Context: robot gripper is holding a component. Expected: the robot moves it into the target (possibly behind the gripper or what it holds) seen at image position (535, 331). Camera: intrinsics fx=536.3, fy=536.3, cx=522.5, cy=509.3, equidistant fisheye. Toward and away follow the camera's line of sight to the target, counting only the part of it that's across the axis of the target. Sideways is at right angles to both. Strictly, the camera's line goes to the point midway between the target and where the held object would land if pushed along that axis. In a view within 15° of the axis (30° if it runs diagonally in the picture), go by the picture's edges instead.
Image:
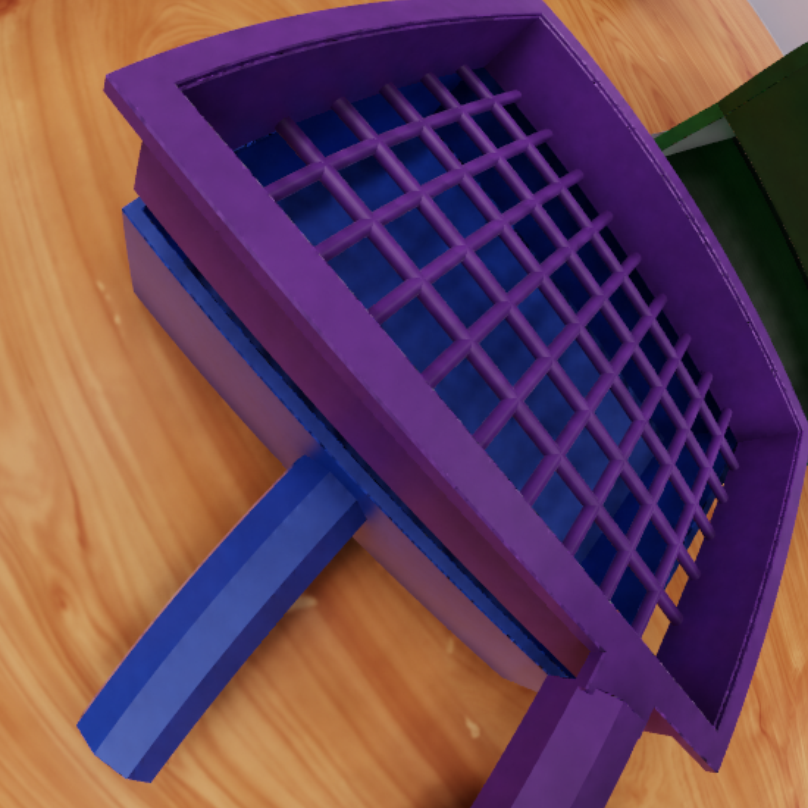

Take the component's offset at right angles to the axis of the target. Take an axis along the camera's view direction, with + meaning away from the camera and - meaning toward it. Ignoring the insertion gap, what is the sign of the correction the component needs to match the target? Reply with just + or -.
+
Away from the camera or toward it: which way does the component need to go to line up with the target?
away
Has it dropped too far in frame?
Yes
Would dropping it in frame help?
No
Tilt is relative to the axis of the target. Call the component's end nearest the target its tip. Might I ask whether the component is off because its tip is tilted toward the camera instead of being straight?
Yes
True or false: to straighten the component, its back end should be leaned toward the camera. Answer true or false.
true
